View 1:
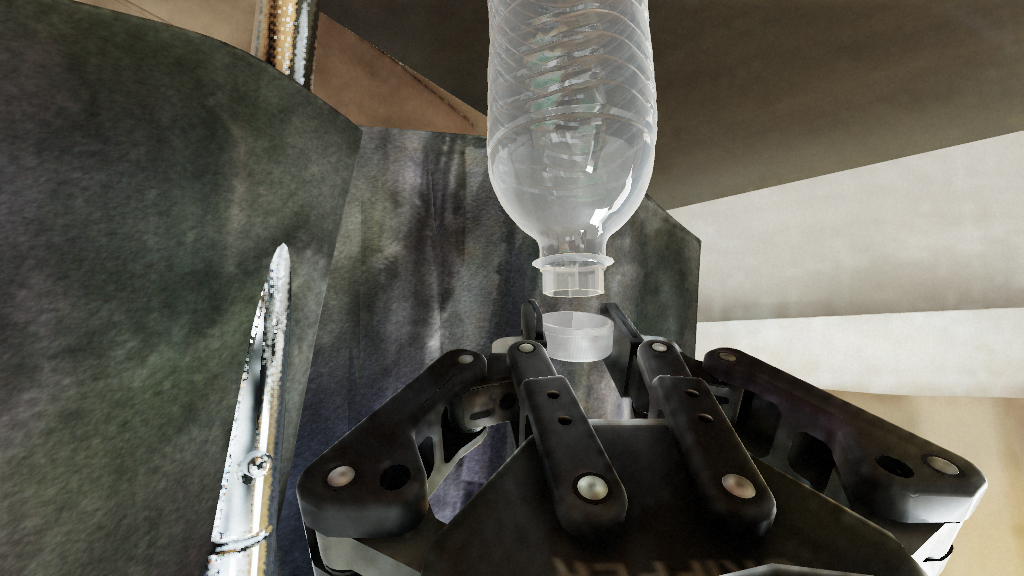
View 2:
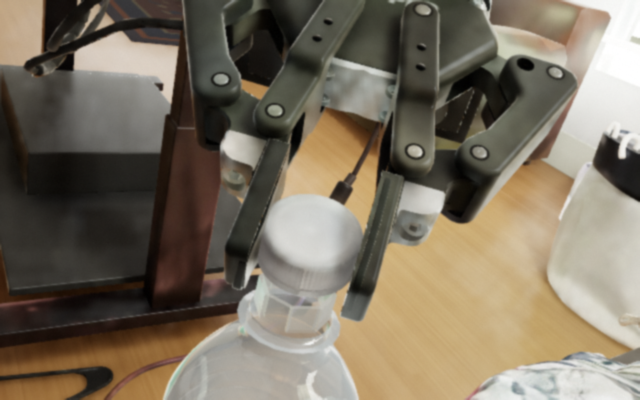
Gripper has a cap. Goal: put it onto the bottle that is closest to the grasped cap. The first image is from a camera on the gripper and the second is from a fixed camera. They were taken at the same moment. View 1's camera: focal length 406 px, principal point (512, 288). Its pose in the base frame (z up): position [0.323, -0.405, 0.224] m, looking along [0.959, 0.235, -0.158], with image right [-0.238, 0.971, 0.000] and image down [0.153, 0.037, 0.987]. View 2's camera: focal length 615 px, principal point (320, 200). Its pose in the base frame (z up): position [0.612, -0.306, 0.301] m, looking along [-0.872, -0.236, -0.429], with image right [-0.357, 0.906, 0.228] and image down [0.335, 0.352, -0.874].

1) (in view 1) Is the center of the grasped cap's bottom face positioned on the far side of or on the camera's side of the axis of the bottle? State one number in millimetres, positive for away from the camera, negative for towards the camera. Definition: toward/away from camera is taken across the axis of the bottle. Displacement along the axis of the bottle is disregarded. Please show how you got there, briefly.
View 1: leading end at (575, 319), bottle at (573, 293)
View 2: leading end at (306, 256), bottle at (298, 285)
Let g be the gap along the axis, d the offset away from view 1's camera, and s the offset to the right in view 1
s ≈ 0.3 mm
In view 1 it looks 9.9 mm out along the axis: 0.99 g + 0.14 d = 9.9
In view 2 it looks 8.5 mm out along the axis: 0.83 g - 0.55 d + 0.07 s = 8.5
Solving: g = 10.0 mm, d = -0.3 mm
Final answer: -0.3
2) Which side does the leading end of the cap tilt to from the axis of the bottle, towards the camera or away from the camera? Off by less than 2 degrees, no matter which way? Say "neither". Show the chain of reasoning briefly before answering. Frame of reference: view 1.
If it were straight, the cap would be seen about 85° from end-on
It's seen about 104° from end-on
Its back end leans 104 - 85 = 19° away from the camera, so its leading end points towards the camera
Final answer: towards
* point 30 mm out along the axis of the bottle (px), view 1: (575, 373)
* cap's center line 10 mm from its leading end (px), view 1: (574, 345)
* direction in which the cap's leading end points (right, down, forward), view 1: [0.02, -0.99, -0.16]
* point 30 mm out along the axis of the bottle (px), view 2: (321, 195)
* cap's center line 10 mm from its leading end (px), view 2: (312, 233)
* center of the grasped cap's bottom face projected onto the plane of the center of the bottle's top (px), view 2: (299, 285)
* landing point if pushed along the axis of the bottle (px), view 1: (574, 293)
